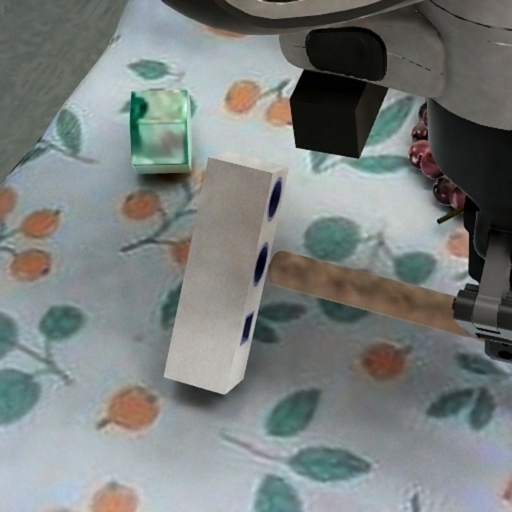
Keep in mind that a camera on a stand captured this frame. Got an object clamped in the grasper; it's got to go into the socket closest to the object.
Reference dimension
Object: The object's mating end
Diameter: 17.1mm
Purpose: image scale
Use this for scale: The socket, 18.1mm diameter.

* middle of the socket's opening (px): (260, 264)
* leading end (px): (269, 265)
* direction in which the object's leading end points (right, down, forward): [-0.94, -0.25, 0.22]
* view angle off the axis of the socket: 77°
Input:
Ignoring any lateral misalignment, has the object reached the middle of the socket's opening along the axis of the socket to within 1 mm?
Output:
no
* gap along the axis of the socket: 4.9 mm
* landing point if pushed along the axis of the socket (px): (260, 263)
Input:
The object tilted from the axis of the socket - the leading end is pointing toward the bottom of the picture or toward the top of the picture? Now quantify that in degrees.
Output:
0°
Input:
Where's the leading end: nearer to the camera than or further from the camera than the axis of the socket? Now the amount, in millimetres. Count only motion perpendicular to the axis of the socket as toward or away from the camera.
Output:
2.3 mm nearer
